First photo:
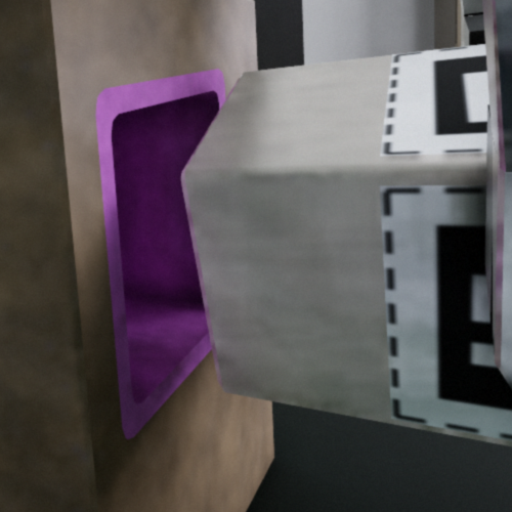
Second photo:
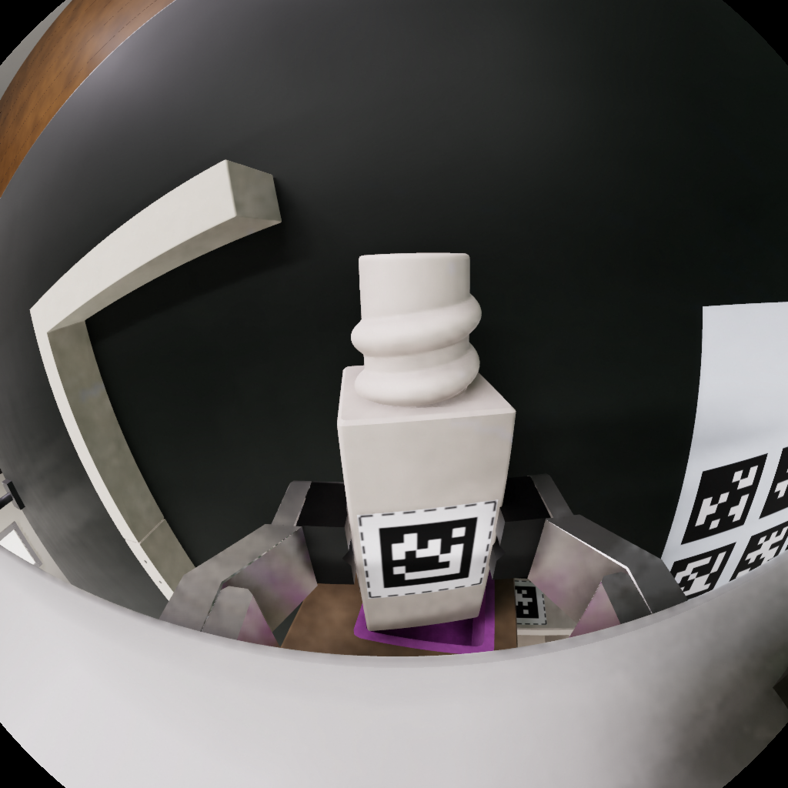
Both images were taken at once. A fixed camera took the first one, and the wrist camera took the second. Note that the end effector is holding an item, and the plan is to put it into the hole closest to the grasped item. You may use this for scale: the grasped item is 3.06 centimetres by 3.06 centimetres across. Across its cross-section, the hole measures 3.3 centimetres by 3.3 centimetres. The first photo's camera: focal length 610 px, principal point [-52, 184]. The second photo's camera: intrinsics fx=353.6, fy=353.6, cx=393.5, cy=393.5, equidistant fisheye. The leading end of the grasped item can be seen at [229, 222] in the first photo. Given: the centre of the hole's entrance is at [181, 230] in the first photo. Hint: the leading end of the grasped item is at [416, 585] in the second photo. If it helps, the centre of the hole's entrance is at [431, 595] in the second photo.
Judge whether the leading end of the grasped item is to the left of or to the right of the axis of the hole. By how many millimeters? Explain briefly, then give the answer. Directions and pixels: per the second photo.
Leading end at [416, 585], hole at [431, 595]
Gap along the axis ≈ 4.3 mm
Pushed straight in, it lands at [415, 593]
Its miss has a component of 16.3 px left
Scale that way ≈ 3.32 px/mm
Offset = 16.3 / 3.32 = 4.9 mm
=> left, 4.9 mm
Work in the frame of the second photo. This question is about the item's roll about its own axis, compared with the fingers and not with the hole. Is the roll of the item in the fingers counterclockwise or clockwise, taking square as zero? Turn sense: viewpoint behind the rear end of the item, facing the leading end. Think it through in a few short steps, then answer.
Across its leading end, its midline runs from [365, 589] to [466, 578]
Square in the fingers, that would run from [365, 585] to [467, 582]
So it's rolled about 7° counterclockwise
=> counterclockwise
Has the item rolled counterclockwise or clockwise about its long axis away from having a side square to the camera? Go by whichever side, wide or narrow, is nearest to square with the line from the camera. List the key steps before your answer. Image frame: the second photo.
Across its leading end, its midline runs from [365, 589] to [466, 578]
Square to the camera, that would run from [365, 583] to [467, 583]
So it's rolled about 9° counterclockwise
=> counterclockwise
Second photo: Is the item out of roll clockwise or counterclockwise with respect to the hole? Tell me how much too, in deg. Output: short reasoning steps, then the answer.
Across its leading end, its midline runs from [365, 589] to [466, 578]
Matched to the hole, that would run from [366, 578] to [467, 589]
So it's rolled about 17° counterclockwise
=> counterclockwise, 17°
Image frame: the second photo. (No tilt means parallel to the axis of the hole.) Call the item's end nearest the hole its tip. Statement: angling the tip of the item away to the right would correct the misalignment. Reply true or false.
false
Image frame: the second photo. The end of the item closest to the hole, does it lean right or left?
It leans right.
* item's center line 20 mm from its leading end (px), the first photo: [428, 227]
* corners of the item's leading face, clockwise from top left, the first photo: [239, 70], [264, 255], [218, 394], [176, 172]
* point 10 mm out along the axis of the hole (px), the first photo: [267, 236]
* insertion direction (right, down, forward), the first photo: [-0.74, -0.01, 0.67]
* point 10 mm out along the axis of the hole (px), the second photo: [435, 575]
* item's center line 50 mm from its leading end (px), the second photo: [417, 438]
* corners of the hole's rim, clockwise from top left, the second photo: [388, 549], [485, 562], [483, 647], [364, 630]
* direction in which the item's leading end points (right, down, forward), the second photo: [0.03, 0.93, 0.37]
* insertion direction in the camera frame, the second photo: [-0.04, 0.93, 0.38]
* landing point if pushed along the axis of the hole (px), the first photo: [195, 220]
